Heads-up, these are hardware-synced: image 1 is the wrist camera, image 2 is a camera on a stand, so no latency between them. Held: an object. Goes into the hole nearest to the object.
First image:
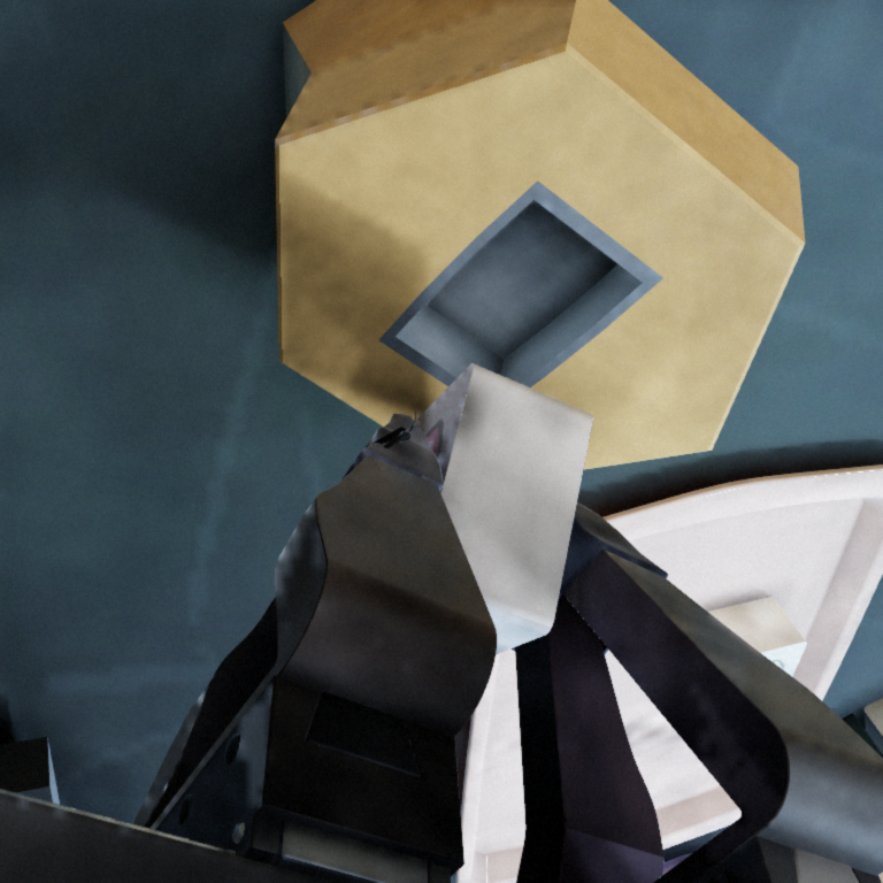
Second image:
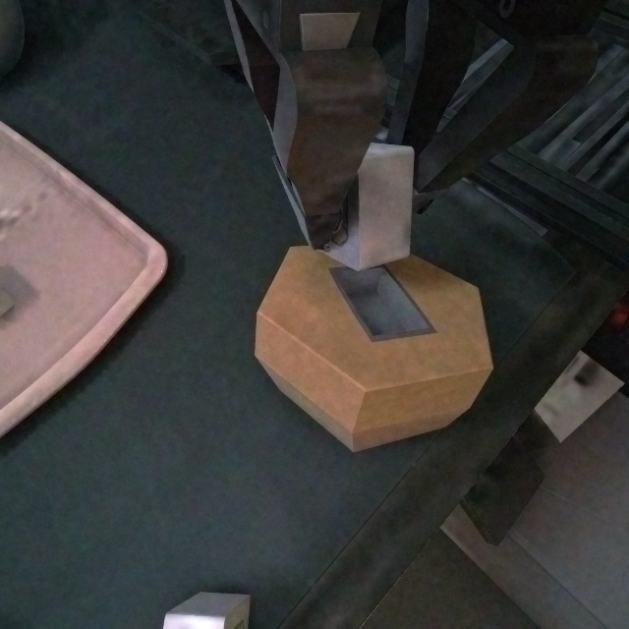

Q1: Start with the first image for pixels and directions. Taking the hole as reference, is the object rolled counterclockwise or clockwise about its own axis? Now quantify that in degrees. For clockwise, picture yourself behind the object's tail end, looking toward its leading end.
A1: counterclockwise, 10°

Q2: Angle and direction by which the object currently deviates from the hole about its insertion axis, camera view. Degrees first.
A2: 10° counterclockwise

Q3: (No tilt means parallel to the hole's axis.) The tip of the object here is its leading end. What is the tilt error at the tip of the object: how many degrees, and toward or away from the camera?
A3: 16° toward the camera

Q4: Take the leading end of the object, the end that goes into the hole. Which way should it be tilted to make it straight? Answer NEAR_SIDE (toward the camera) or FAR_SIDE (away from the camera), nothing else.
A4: FAR_SIDE

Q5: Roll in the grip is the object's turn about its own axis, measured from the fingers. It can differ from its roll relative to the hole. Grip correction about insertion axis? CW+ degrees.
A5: +7°

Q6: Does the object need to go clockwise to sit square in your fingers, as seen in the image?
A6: Yes

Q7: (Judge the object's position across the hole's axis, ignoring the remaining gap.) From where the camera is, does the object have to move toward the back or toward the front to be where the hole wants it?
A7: front

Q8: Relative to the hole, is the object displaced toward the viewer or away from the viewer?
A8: Away from the viewer
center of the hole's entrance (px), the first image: x=512, y=311
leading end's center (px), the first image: x=487, y=427
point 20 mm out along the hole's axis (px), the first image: x=494, y=393
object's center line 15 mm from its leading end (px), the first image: x=468, y=506
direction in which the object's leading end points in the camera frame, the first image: [0.23, -0.87, 0.44]
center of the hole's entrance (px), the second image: x=378, y=298
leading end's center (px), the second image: x=355, y=251
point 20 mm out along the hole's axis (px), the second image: x=391, y=253
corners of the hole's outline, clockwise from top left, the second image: x=332, y=271, x=384, y=267, x=430, y=327, x=371, y=336
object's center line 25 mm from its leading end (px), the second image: x=353, y=182
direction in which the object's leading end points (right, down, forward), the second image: [0.06, 0.88, 0.47]
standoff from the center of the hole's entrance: 13.4 mm
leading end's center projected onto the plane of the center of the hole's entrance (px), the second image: x=348, y=280
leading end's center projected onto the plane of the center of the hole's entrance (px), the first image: x=498, y=373

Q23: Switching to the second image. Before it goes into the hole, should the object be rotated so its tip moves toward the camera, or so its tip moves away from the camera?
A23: It should be rotated so its tip moves away from the camera.

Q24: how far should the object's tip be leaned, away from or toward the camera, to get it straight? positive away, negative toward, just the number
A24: +9°
